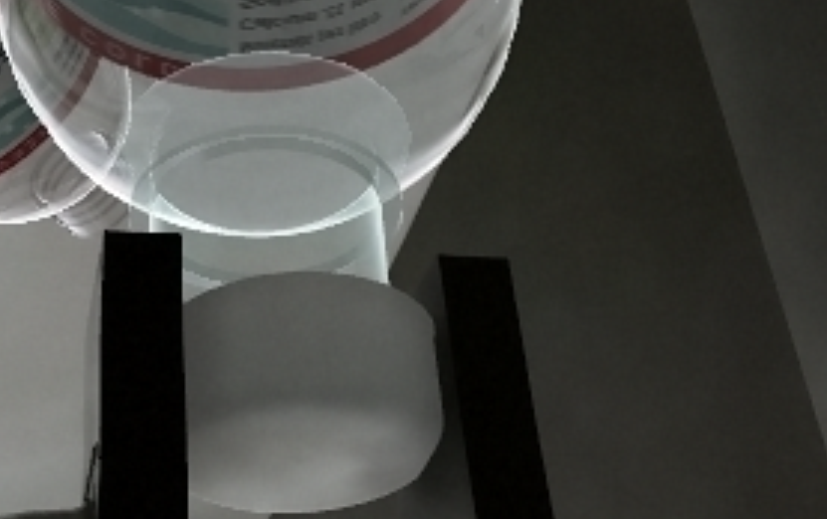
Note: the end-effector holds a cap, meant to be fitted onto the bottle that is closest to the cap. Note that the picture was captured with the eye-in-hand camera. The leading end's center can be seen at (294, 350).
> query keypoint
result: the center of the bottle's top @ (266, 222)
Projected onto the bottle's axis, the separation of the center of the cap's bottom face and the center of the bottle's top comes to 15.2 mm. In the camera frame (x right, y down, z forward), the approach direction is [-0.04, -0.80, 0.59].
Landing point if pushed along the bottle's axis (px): (287, 223)
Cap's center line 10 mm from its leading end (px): (300, 444)
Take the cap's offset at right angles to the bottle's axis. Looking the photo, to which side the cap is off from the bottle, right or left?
Right
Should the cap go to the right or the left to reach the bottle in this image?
The left
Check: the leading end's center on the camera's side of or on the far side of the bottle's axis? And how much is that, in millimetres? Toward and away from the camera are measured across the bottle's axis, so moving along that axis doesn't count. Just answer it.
Far side, 0.4 mm
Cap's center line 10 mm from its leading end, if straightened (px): (299, 444)
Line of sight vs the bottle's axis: 54°
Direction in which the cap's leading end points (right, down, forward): [-0.05, -0.80, 0.59]
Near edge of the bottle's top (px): (260, 135)
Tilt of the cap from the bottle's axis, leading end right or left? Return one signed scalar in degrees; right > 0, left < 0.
-1
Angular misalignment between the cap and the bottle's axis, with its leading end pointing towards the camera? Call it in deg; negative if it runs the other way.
0
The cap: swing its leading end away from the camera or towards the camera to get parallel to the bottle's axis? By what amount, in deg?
0°
